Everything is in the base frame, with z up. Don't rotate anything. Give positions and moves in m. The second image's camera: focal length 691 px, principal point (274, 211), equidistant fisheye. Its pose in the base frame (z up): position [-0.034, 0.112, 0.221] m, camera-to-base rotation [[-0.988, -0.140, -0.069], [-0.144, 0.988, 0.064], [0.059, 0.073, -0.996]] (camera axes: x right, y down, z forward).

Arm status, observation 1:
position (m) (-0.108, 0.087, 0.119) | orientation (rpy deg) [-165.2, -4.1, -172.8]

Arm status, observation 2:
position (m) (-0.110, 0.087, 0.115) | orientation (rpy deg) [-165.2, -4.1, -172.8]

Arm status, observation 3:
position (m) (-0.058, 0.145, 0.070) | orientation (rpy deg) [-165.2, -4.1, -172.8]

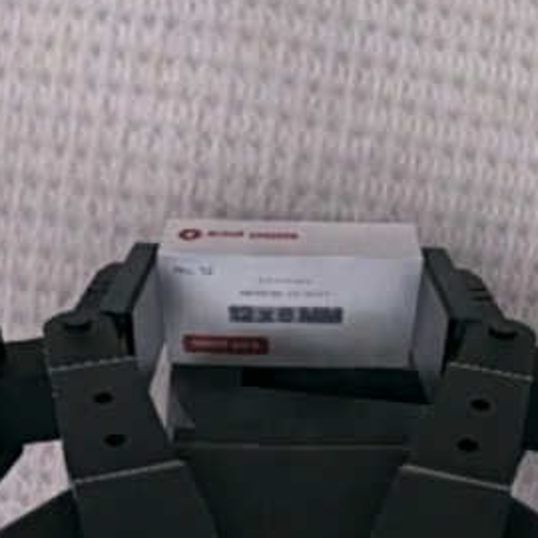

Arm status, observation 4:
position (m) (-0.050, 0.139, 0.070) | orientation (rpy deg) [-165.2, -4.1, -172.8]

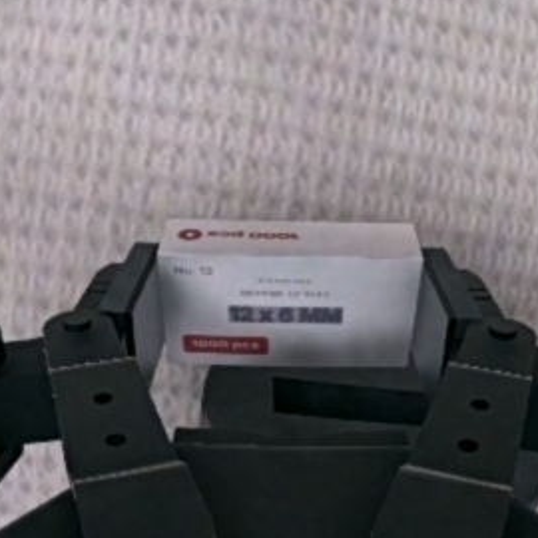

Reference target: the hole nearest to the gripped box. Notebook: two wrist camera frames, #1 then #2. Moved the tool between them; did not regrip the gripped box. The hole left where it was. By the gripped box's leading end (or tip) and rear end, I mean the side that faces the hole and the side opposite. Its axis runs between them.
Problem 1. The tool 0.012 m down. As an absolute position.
(-0.050, 0.139, 0.058)

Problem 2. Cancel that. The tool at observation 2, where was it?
(-0.110, 0.087, 0.115)

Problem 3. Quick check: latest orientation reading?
[-165.2, -4.1, -172.8]

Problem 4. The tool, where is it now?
(-0.050, 0.139, 0.070)
